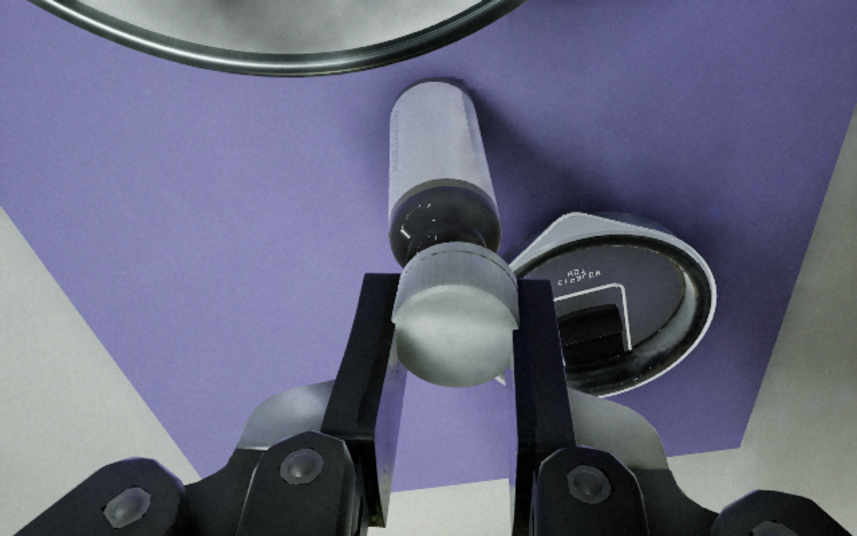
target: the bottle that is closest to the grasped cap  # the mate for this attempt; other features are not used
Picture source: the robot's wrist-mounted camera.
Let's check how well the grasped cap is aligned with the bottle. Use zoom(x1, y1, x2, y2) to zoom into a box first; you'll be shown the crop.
zoom(320, 170, 570, 420)
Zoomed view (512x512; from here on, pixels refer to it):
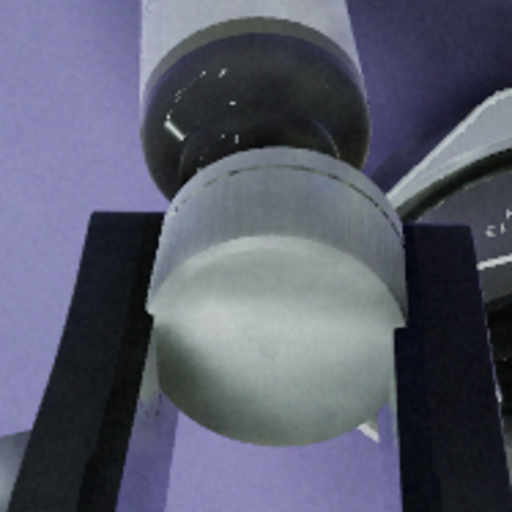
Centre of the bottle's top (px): [262, 200]
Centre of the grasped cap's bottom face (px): [281, 254]
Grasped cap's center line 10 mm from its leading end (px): [276, 322]
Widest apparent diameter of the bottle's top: 165 px
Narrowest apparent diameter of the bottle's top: 126 px
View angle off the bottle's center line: 40.2 degrees
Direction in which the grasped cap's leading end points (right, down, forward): [0.08, -0.51, 0.86]
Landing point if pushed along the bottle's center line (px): [270, 164]
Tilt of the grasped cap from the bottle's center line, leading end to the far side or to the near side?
Far side
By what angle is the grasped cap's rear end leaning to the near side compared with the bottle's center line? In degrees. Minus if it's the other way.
9.9
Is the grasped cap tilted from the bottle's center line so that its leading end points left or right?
Right
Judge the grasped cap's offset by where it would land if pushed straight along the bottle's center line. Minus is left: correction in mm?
-1 mm
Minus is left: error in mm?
1 mm
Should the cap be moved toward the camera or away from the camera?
away from the camera
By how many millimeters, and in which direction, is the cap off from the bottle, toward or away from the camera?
4 mm toward the camera
